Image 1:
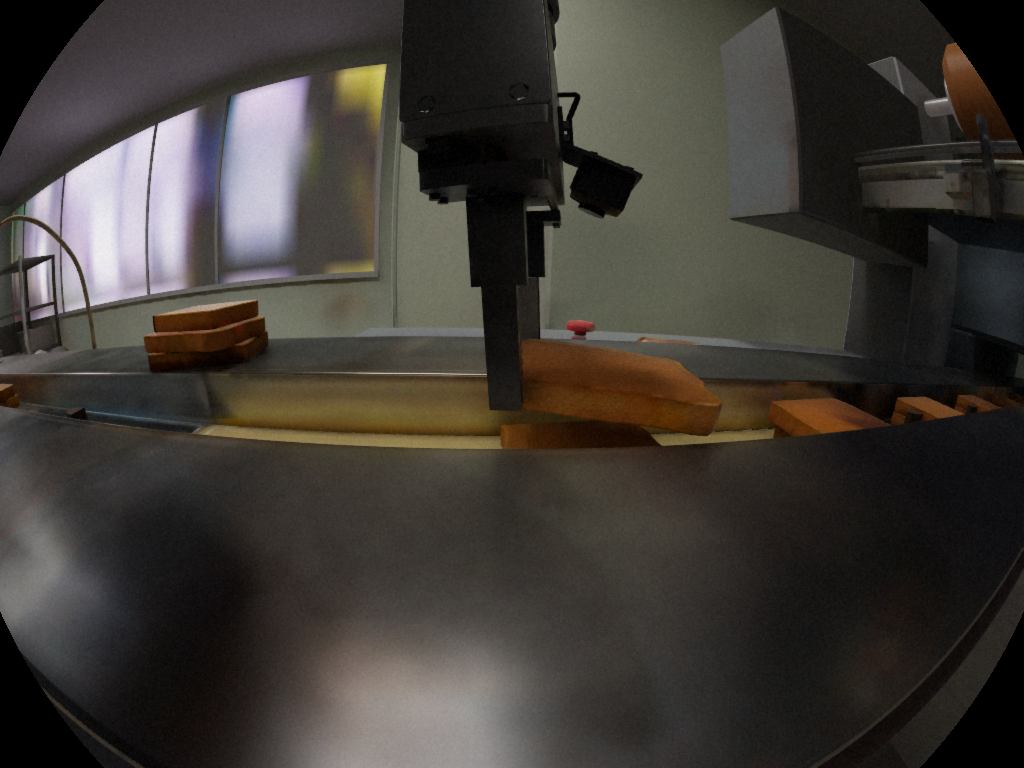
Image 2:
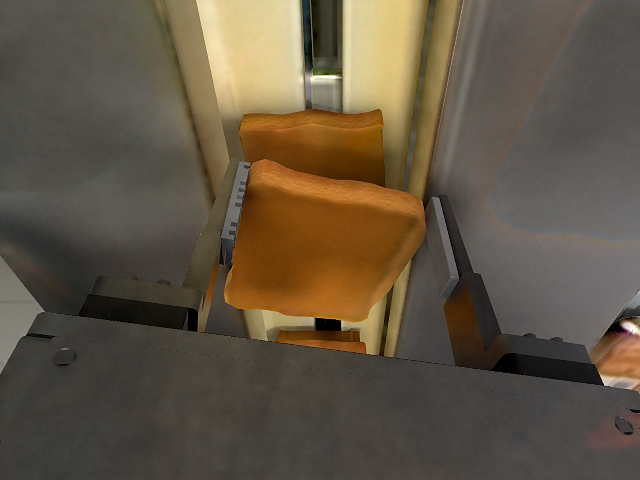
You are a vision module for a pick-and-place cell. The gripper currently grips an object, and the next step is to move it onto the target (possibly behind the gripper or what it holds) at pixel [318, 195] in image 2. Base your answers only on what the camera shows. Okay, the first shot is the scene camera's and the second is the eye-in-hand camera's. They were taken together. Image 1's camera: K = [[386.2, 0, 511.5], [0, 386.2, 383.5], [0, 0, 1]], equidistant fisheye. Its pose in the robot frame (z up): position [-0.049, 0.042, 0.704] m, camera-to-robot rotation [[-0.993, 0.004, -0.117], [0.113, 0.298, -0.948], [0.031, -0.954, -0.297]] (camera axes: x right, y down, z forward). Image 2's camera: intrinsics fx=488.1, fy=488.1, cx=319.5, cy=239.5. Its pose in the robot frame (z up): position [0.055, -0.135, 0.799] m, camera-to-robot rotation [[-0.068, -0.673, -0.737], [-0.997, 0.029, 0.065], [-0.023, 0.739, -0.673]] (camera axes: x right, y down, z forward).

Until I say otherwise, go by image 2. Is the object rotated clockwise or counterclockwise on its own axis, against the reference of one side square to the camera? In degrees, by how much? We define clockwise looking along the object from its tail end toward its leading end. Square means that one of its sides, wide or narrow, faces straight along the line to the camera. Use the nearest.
12° clockwise
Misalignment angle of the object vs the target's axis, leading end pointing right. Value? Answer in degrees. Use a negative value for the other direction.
1
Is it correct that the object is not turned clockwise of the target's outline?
No
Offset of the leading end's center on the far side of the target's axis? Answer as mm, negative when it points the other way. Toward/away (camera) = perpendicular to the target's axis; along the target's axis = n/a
5
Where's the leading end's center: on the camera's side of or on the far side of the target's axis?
Far side
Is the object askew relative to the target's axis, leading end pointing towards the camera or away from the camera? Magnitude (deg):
3° towards
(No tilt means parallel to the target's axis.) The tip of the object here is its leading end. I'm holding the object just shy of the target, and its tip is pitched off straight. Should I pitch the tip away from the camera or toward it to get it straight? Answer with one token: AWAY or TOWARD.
AWAY
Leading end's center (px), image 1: [603, 392]
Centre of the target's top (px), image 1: [587, 447]
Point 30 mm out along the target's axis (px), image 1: [594, 388]
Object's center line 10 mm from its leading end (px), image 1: [607, 371]
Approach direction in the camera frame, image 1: [-0.03, 0.95, 0.30]
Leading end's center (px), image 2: [317, 245]
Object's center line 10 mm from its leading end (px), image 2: [315, 262]
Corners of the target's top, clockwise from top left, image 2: [233, 128], [392, 121], [386, 248], [262, 252]
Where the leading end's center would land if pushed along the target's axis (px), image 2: [318, 202]
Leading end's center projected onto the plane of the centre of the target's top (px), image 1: [597, 447]
